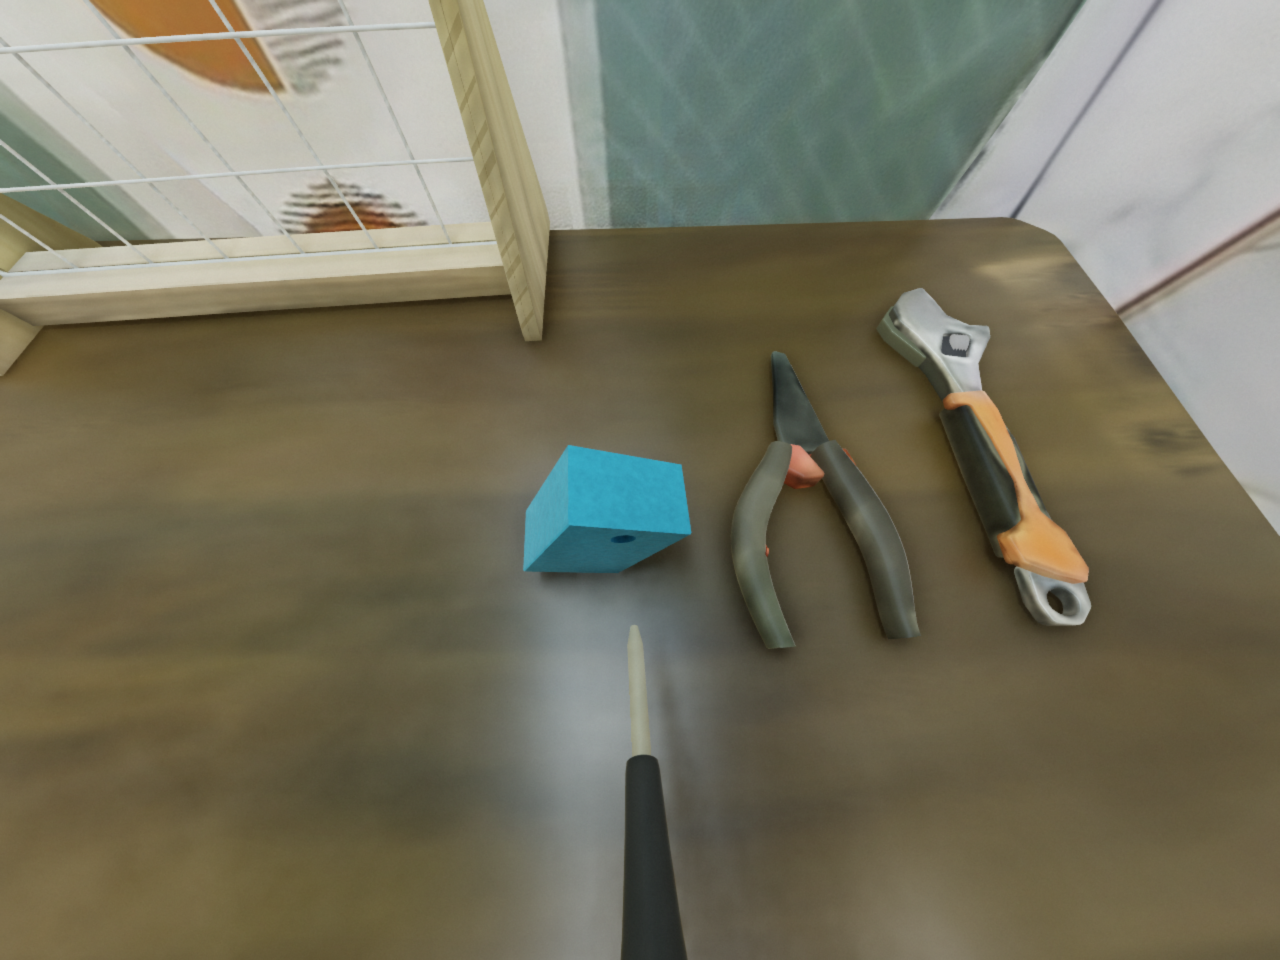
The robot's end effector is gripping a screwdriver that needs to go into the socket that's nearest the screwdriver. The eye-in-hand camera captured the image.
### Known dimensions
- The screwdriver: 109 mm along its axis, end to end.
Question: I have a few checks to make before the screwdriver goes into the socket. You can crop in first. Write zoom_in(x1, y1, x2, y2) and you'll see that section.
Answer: zoom_in(470, 480, 720, 730)
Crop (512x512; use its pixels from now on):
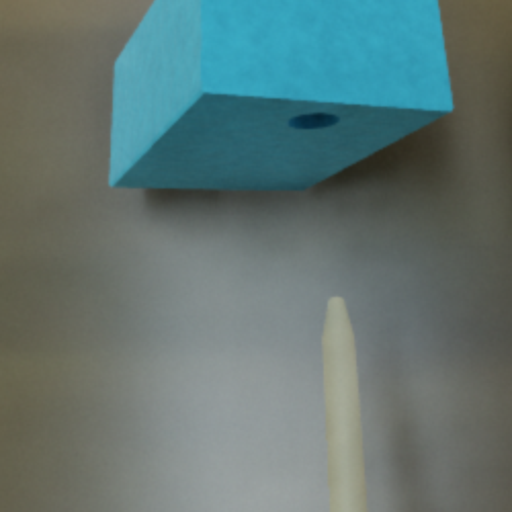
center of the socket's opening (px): [313, 121]
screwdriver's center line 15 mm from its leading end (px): [342, 402]
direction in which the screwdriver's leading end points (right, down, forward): [-0.07, -0.63, 0.77]
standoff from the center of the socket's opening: 29 mm
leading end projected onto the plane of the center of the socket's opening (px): [322, 114]
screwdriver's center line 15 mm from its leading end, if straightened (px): [344, 411]
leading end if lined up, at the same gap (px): [325, 303]
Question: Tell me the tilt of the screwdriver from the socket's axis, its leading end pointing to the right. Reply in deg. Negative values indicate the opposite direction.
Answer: 1
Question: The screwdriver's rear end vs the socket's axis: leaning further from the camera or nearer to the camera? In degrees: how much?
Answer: 26 degrees nearer
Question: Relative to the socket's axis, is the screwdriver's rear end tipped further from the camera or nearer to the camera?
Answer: nearer
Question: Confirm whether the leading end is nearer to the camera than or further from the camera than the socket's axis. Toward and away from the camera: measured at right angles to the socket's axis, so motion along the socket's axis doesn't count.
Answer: nearer
